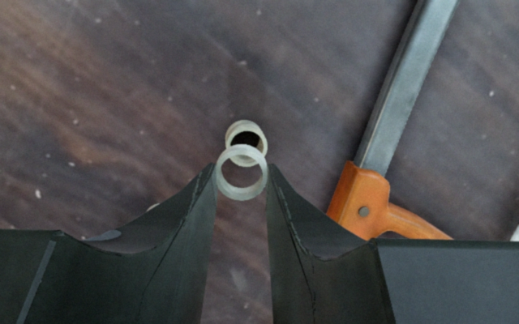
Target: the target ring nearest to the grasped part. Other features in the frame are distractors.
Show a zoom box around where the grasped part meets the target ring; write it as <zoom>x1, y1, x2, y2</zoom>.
<zoom>190, 90, 300, 200</zoom>
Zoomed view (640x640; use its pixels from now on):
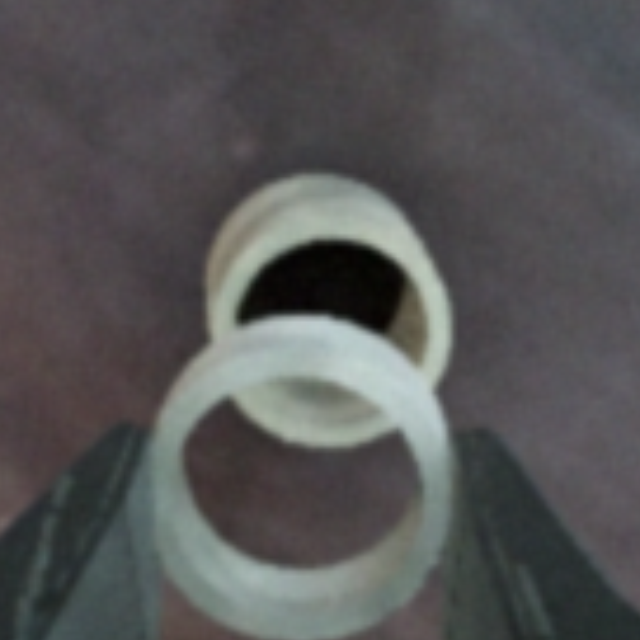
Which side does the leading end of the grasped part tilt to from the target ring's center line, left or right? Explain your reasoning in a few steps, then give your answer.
Leading end at [301, 457]
10 mm back along its center line: [296, 501]
If it were straight, that would be at [309, 505]
The difference has a component of 11.6 px left
At about 14.85 px/mm, that's 11.6 / 14.85 = 0.8 mm
Its rear end leans asin(0.8 / 10) = 5° that way, so its leading end points right
=> right
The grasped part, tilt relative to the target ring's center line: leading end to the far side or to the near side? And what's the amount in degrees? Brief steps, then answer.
If it were straight, the grasped part would be seen about 19° from end-on
It's seen about 17° from end-on
Its rear end leans 19 - 17 = 2° to the near side, so its leading end points to the far side
=> far side, 2 degrees
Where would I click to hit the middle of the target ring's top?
[331, 333]
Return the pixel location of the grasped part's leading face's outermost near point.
[274, 315]
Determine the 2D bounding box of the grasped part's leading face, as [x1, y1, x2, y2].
[155, 315, 447, 594]
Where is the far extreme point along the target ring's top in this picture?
[352, 446]
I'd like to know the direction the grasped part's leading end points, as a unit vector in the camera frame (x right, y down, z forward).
[-0.01, -0.28, 0.96]
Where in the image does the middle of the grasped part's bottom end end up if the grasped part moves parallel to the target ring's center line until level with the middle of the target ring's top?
[282, 328]
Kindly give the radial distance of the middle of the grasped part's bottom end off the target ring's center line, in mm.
4.3 mm
